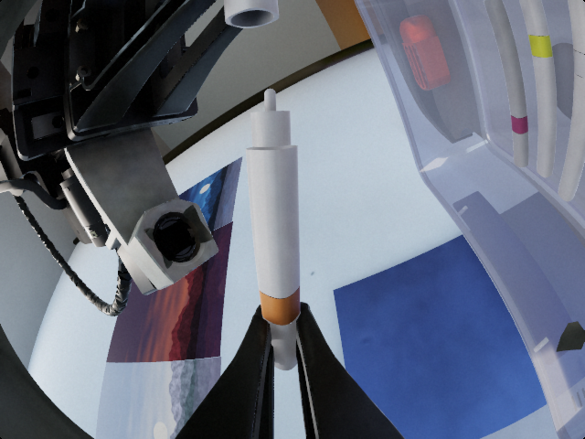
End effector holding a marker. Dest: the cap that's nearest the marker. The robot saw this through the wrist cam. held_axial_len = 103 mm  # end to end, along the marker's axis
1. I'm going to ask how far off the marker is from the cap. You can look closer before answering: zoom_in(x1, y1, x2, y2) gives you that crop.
zoom_in(180, 0, 500, 320)
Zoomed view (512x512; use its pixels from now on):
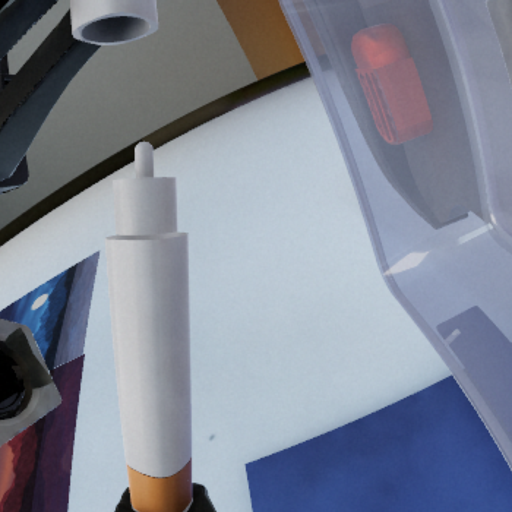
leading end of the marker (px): [143, 141]
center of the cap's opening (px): [115, 30]
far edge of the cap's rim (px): [117, 41]
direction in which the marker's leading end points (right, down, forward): [-0.03, -0.92, -0.38]
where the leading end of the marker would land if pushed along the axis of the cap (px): [132, 32]
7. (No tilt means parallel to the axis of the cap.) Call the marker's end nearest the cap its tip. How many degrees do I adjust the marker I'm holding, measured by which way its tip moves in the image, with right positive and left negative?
-4°
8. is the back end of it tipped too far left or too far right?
left
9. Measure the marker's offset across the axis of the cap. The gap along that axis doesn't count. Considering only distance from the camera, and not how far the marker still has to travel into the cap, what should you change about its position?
Move it closer to the camera
